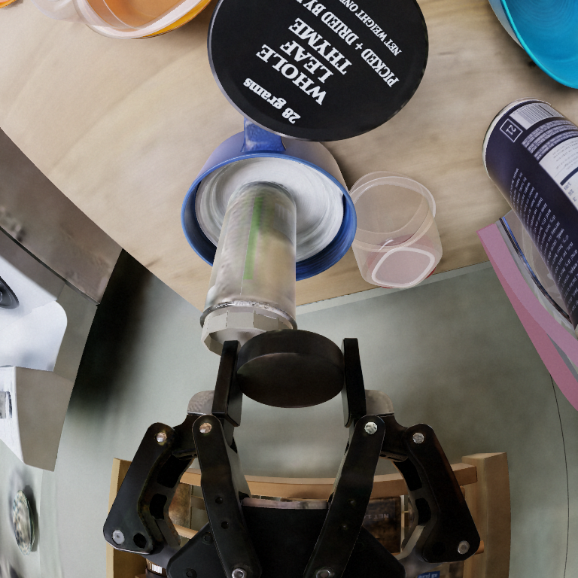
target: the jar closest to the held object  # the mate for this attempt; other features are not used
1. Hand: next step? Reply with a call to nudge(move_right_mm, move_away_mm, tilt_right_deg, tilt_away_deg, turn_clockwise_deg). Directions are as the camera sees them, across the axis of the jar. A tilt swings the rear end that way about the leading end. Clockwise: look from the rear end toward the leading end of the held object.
nudge(-21.5, -1.3, 2, 14, 0)
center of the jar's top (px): [246, 347]
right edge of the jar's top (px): [292, 349]
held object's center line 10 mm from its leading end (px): [290, 381]
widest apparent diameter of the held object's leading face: 105 px
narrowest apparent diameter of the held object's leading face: 60 px
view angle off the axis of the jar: 67°
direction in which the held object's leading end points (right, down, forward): [0.02, -0.65, 0.76]
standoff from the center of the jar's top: 0.006 m
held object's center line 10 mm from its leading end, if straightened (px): [290, 383]
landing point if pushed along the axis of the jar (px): [290, 350]
